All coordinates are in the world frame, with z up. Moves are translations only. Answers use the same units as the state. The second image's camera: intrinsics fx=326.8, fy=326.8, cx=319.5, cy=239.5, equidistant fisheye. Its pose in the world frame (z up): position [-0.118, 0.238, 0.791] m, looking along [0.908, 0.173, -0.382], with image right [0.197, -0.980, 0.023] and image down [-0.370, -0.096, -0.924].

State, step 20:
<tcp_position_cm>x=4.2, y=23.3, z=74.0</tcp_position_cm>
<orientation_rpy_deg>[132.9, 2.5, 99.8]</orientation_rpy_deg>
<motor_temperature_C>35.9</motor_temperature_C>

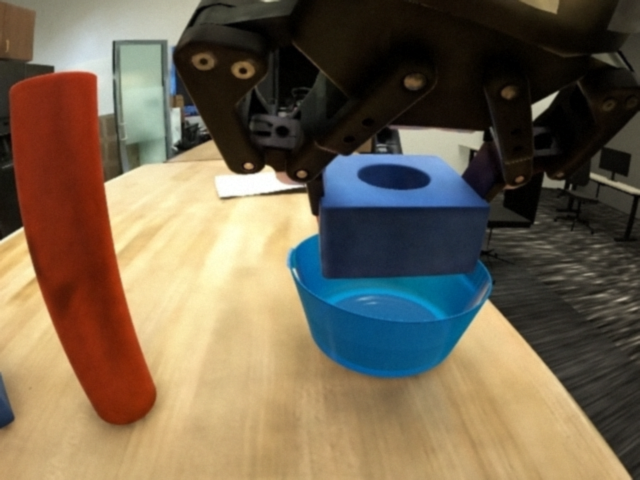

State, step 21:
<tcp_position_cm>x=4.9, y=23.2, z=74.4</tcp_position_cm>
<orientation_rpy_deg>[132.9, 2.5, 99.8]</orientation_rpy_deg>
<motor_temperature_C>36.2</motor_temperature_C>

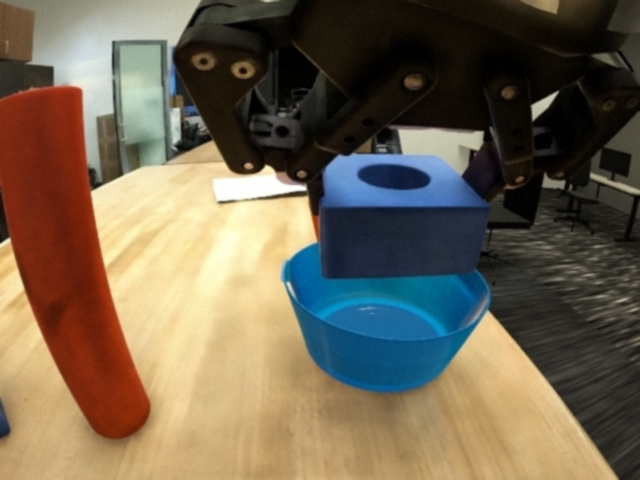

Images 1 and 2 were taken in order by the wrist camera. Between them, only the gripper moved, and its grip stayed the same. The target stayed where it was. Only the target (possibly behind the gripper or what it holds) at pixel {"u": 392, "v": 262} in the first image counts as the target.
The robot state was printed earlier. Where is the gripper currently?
x=4.9, y=23.2, z=74.4

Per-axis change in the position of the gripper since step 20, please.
x=0.7, y=-0.1, z=0.4
